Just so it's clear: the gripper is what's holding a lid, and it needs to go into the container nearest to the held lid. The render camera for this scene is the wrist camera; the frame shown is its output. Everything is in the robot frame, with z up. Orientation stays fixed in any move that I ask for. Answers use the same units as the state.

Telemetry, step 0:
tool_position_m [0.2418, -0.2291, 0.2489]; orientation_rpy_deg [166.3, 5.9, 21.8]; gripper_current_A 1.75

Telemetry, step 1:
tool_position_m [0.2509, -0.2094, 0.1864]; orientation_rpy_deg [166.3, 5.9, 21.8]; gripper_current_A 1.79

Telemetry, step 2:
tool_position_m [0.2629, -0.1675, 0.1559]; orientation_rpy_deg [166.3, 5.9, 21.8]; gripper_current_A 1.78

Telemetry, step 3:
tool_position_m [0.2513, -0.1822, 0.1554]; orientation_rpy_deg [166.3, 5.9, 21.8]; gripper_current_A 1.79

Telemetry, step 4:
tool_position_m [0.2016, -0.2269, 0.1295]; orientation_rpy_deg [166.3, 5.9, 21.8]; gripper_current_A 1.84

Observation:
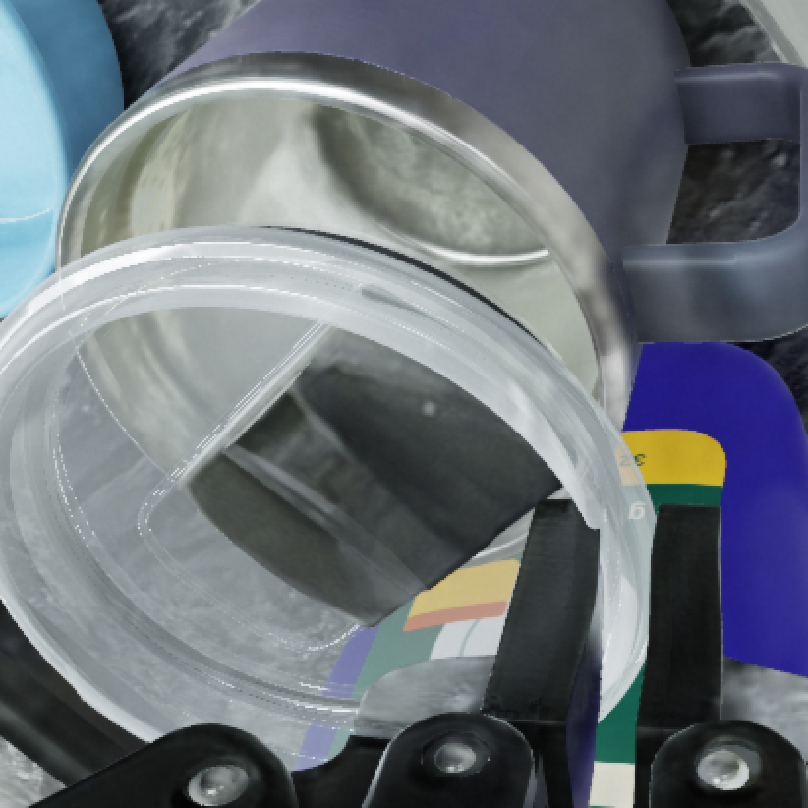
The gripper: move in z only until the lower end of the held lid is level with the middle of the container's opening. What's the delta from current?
[0.0000, 0.0000, -0.0222]
